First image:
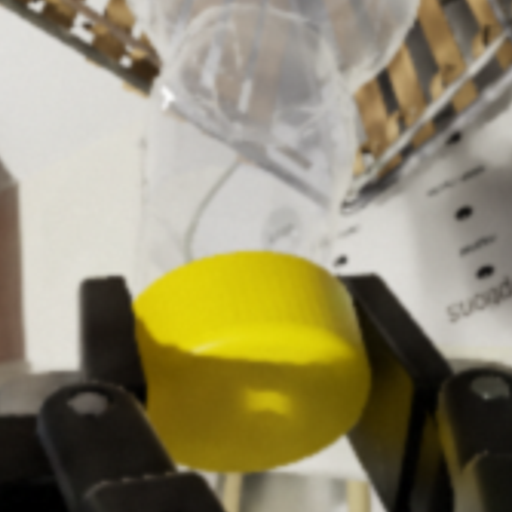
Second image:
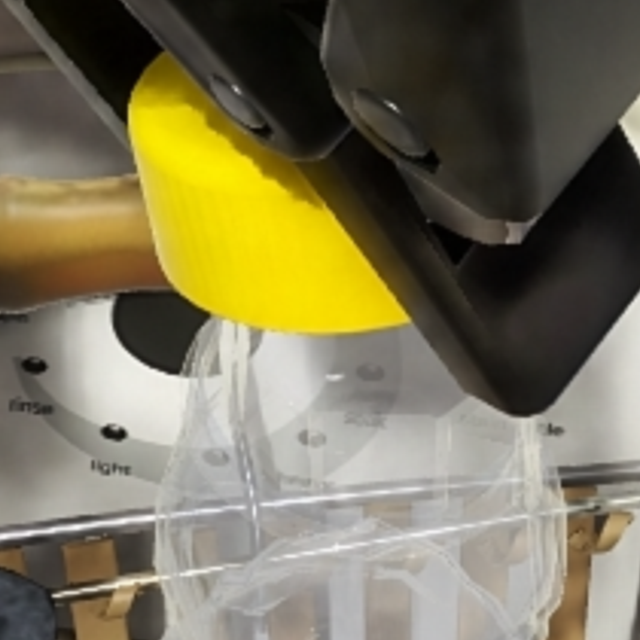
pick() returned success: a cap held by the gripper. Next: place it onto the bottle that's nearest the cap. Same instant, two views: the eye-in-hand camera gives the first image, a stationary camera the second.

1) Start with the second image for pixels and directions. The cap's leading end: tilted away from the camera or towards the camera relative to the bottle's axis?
towards

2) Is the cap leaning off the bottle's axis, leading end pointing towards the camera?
yes

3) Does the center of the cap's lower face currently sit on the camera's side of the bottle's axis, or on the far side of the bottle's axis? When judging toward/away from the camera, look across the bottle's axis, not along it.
far side

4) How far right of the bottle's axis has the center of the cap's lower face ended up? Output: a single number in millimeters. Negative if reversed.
-2.5

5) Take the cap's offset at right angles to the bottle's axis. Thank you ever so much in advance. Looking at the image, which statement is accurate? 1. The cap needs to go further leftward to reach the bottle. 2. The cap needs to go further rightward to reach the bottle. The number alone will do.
2
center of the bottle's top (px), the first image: [222, 286]
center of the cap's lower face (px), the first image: [237, 329]
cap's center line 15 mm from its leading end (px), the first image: [252, 411]
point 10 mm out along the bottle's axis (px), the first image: [217, 334]
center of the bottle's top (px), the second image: [379, 306]
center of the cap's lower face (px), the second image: [351, 220]
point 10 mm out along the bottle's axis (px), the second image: [379, 225]
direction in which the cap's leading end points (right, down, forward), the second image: [0.19, 0.89, 0.42]
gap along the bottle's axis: 9.1 mm
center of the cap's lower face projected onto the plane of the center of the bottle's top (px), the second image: [351, 293]
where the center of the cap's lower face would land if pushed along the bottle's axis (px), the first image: [242, 285]
